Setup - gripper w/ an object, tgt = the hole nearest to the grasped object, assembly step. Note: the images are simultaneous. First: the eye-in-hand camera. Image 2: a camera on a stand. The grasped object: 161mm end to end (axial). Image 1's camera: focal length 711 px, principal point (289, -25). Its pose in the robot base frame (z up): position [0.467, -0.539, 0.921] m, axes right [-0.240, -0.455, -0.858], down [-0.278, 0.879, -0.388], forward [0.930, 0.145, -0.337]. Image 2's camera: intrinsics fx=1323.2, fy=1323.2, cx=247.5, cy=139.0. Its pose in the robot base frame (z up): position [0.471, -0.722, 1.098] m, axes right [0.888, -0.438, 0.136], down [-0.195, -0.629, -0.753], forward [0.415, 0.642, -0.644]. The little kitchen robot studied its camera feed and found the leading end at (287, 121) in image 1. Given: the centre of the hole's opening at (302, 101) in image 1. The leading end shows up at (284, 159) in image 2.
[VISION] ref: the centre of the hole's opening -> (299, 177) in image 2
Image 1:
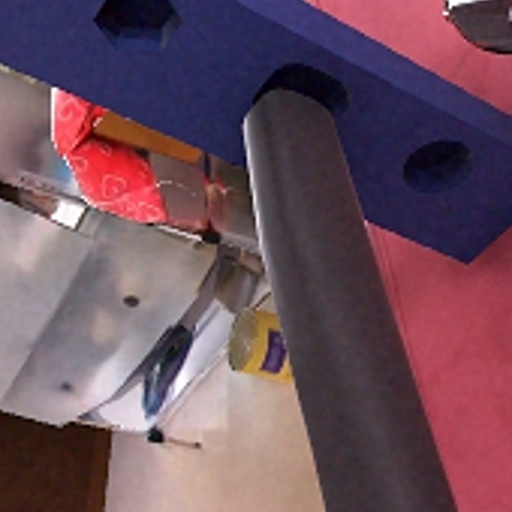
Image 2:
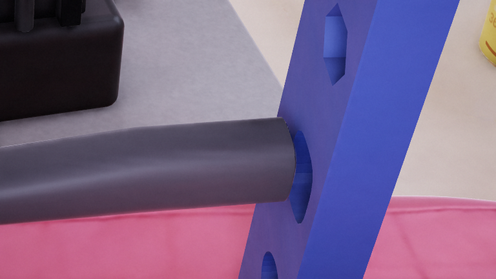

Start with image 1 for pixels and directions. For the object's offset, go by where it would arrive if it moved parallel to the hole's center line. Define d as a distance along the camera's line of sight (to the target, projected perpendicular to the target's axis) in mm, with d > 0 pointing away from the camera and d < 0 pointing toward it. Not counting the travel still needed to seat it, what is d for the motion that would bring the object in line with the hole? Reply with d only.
-3.5
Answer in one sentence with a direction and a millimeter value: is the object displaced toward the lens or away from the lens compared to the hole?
It is displaced 3.5 mm away from the lens.
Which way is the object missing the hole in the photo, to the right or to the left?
It's missing it to the left.
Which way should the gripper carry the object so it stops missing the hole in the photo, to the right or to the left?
It should carry it to the right.
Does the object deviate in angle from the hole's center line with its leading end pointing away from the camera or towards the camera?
Away
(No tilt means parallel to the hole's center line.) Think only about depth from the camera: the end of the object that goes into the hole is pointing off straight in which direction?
Away from the camera
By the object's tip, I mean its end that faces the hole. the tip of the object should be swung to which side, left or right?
right
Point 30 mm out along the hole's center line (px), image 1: (317, 177)
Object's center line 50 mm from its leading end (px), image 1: (317, 258)
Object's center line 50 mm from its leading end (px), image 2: (123, 170)
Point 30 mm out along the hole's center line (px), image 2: (202, 180)
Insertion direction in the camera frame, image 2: [0.97, -0.03, 0.24]
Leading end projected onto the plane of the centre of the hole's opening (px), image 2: (295, 158)
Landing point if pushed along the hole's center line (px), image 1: (286, 113)
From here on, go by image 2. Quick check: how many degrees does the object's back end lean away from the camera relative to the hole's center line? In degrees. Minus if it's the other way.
-2.9
